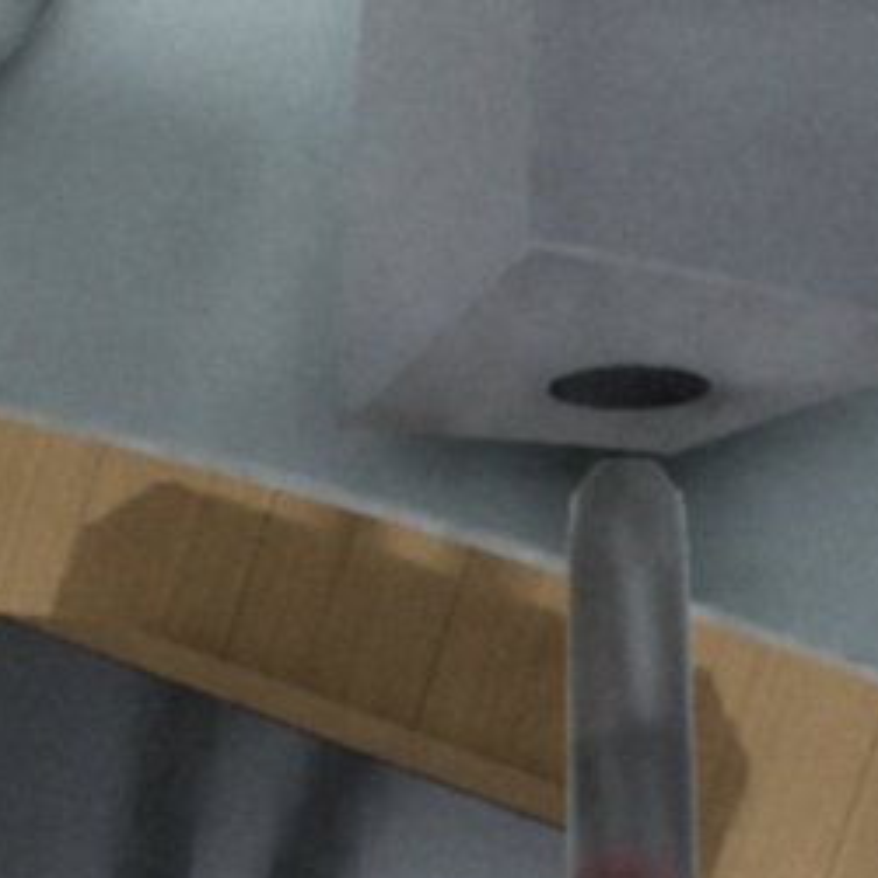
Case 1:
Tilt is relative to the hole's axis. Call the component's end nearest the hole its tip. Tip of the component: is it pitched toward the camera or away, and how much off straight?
Away, 7°
